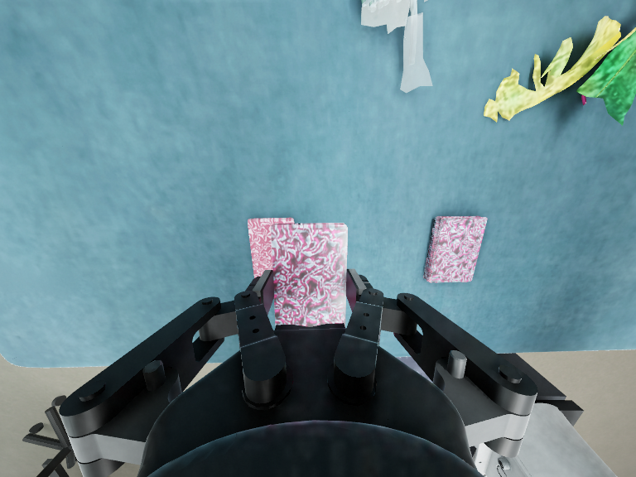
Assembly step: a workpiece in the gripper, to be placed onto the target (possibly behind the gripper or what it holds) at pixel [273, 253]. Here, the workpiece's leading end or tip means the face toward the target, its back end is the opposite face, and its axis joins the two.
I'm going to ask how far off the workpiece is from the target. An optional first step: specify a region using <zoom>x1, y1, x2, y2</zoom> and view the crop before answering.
<zoom>200, 170, 440, 410</zoom>
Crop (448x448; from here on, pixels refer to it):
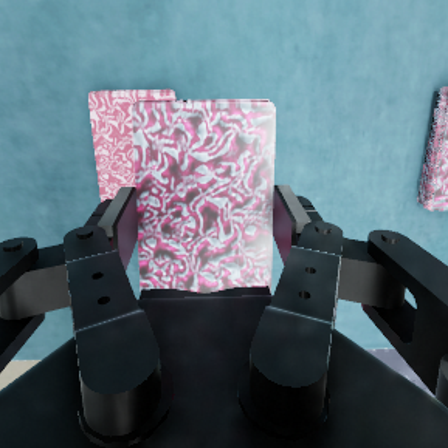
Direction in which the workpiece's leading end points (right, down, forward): [-0.04, -0.17, 0.99]
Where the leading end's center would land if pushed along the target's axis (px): (206, 133)
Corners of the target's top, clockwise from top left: (86, 93), (175, 91), (181, 211), (101, 213)
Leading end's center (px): (204, 203)
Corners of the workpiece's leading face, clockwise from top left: (132, 100), (273, 98), (270, 294), (142, 299)
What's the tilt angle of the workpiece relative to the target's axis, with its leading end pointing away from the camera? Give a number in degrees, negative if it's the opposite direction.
7.2
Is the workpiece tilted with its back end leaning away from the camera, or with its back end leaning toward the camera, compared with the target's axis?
Toward
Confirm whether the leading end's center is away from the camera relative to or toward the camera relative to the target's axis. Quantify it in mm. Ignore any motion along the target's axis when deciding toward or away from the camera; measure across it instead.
Toward, 30 mm
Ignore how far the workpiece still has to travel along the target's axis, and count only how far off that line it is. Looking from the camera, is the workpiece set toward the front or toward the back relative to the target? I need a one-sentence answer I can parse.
It is set toward the front.
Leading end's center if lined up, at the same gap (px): (93, 237)
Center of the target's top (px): (136, 155)
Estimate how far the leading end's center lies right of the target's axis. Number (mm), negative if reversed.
42
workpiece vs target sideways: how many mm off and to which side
42 mm, right
